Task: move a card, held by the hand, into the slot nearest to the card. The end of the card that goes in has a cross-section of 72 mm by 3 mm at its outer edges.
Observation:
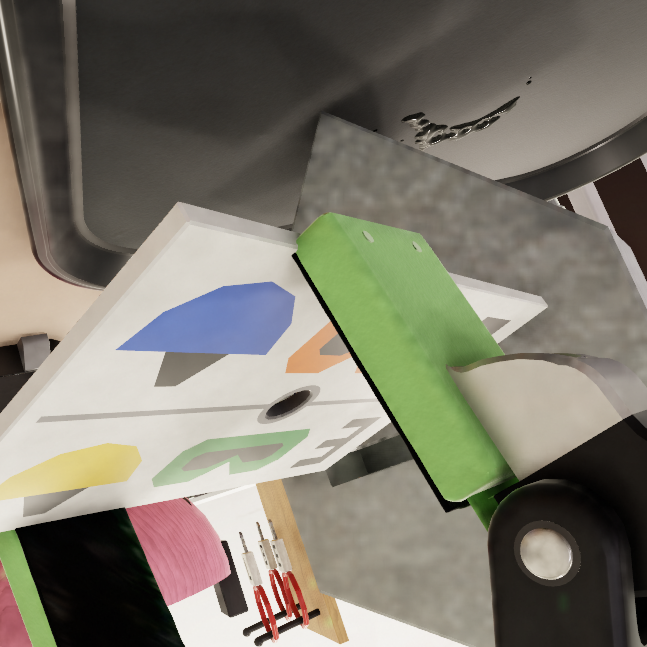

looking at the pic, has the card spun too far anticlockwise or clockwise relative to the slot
anticlockwise
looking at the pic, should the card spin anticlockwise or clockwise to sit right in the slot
clockwise
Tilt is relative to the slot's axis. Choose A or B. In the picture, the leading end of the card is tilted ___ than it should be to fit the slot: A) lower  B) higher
A
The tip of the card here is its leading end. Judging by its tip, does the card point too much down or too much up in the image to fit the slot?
down
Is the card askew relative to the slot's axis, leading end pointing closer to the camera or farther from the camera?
closer
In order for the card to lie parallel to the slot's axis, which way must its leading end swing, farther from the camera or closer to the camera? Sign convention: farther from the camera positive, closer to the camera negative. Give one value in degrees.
5
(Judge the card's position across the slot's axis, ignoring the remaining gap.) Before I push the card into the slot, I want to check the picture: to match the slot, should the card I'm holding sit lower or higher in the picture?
lower
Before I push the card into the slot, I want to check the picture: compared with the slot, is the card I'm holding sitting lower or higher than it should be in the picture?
higher
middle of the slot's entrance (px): (446,430)
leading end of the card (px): (422,392)
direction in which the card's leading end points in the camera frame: [0.62, 0.02, 0.78]
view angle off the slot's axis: 20°
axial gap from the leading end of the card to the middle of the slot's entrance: 15 mm
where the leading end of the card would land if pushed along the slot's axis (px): (443,388)
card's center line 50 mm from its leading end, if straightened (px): (323,407)
